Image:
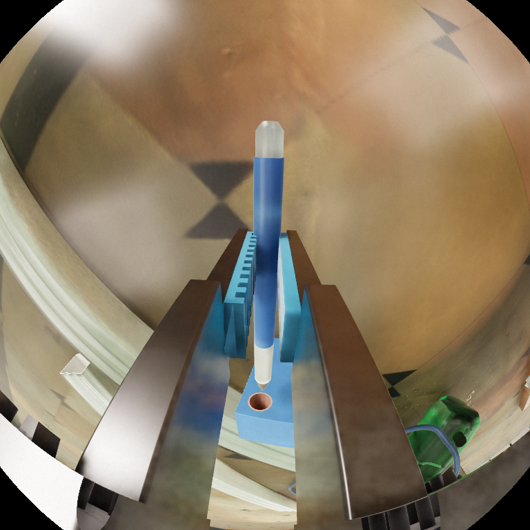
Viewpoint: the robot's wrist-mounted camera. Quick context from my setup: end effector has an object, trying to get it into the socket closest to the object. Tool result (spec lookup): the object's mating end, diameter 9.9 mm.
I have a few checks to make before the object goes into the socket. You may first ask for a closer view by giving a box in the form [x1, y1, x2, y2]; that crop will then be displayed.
[220, 340, 320, 440]
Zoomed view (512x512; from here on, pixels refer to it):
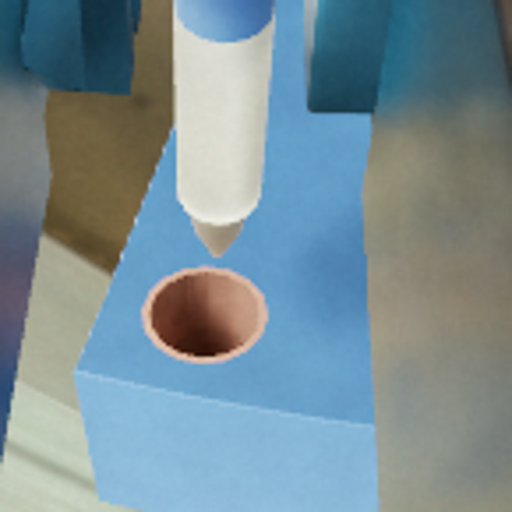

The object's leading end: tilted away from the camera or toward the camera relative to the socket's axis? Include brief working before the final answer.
If it were straight, the object would be seen about 38° from end-on
It's seen about 29° from end-on
Its back end leans 38 - 29 = 9° toward the camera, so its leading end points away from the camera
=> away

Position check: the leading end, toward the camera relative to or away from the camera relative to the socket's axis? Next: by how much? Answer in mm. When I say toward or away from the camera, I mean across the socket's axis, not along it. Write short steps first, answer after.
Leading end at (217, 255), socket at (204, 313)
Gap along the axis ≈ 13.8 mm
Pushed straight in, it lands at (218, 313)
Its miss has a component of 0.4 px away from the camera
Scale that way ≈ 5.58 px/mm
Offset = 0.4 / 5.58 = 0.1 mm
=> 0.1 mm away

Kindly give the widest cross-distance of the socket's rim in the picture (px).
111

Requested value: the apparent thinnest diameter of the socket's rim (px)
84

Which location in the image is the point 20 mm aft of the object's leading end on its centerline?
(219, 176)

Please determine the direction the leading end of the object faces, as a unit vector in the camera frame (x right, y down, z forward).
[-0.02, 0.87, 0.50]

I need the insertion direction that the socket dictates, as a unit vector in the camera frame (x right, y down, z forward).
[0.01, 0.93, 0.36]

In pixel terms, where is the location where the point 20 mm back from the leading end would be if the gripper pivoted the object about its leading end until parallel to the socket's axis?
(214, 155)
